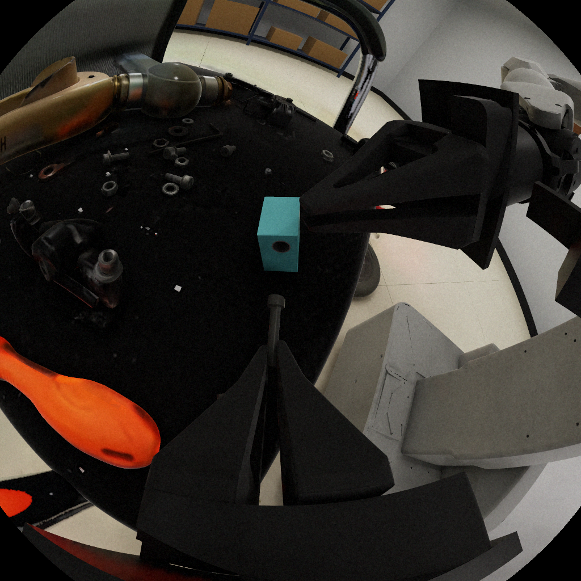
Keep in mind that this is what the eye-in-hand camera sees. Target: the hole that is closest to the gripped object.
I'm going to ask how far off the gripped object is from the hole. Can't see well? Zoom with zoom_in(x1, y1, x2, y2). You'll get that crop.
zoom_in(190, 220, 350, 380)
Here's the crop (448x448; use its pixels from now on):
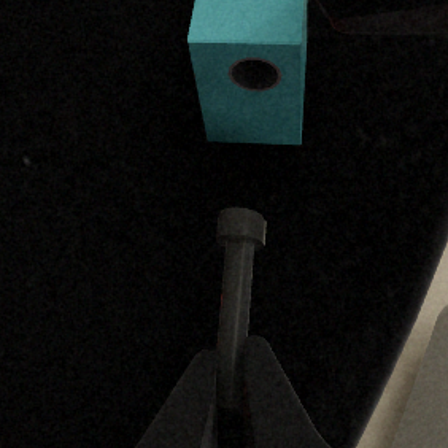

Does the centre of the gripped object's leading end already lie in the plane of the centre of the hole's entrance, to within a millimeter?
no
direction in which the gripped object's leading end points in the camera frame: [0.07, -0.91, 0.41]

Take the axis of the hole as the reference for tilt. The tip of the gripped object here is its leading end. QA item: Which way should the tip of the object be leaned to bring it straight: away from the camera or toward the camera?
The tip should be leaned 5° away from the camera.
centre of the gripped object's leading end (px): [242, 215]
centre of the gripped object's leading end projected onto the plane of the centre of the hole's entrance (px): [256, 75]
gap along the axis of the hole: 30.4 mm
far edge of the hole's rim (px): [253, 89]
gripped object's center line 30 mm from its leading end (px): [226, 390]
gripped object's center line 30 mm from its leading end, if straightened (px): [226, 387]
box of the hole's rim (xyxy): [231, 60, 278, 89]
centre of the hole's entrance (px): [254, 74]
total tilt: 5 degrees
